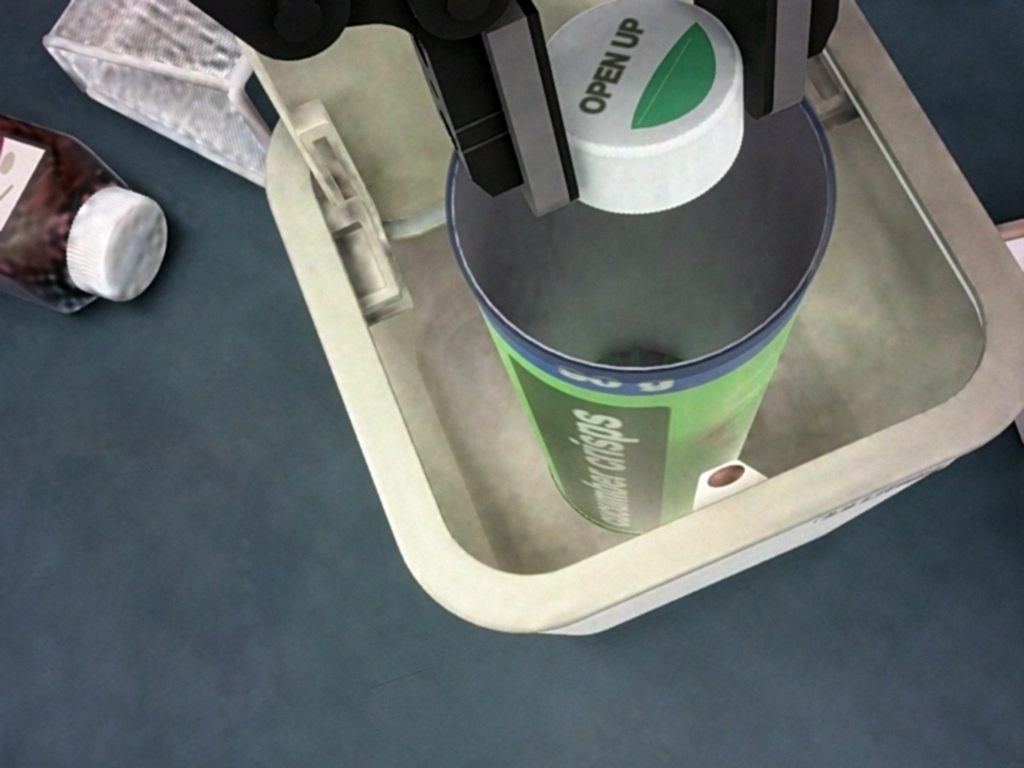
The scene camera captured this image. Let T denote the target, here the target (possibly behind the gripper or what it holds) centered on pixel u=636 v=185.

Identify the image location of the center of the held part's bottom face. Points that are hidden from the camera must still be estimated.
(641, 133)
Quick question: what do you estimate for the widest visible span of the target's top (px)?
394
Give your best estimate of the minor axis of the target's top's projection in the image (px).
354
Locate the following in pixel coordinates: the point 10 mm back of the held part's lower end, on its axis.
(636, 88)
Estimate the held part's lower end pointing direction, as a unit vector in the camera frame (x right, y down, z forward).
[0.18, 0.45, 0.87]
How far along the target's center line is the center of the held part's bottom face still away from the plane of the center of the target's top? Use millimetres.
18.3 mm
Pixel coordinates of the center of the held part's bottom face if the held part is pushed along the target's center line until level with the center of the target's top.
(641, 186)
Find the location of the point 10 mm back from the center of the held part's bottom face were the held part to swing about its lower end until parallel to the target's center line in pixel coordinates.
(641, 98)
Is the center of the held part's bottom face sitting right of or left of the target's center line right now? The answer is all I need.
Right
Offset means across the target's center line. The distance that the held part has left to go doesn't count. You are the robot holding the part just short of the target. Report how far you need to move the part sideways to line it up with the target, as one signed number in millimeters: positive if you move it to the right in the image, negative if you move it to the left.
-0.9 mm
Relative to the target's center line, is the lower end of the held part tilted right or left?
Right
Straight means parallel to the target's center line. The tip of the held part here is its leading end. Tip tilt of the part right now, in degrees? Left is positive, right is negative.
-4°
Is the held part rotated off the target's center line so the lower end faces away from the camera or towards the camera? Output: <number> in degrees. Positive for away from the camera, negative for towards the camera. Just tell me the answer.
-11
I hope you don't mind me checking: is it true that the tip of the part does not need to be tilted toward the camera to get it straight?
Yes
